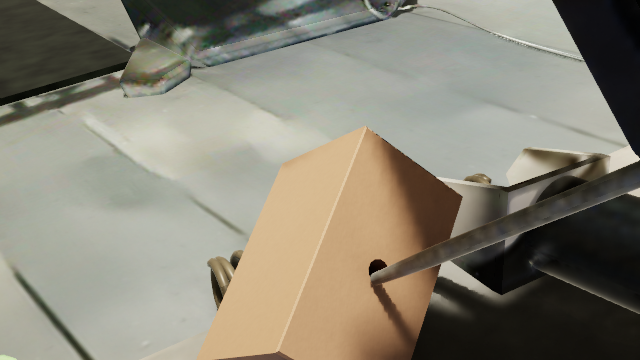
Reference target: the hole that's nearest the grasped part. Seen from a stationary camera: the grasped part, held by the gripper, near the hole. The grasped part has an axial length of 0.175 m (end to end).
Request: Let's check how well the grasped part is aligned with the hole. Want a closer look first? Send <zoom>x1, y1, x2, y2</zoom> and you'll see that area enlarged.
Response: <zoom>310, 220, 440, 350</zoom>
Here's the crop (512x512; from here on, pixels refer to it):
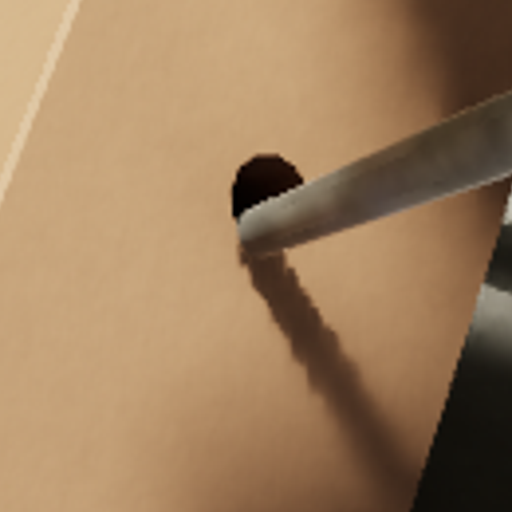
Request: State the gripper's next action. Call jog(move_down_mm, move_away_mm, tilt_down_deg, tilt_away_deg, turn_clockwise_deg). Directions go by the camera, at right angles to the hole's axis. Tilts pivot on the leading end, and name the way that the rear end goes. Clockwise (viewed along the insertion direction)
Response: jog(-1.6, 2.3, 6, -2, 0)
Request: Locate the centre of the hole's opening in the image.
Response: (271, 203)
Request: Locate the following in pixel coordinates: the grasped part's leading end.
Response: (257, 233)
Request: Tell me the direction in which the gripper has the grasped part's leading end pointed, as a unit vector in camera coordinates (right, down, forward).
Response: [-0.54, 0.32, 0.78]
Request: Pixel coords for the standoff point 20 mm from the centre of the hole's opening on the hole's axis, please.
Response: (486, 155)
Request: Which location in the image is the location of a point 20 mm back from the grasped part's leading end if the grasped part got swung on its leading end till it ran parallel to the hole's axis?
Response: (474, 188)
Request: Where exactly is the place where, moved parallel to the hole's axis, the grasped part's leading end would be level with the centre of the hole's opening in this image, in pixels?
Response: (247, 235)
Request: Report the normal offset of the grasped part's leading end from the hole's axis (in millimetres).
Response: 3 mm
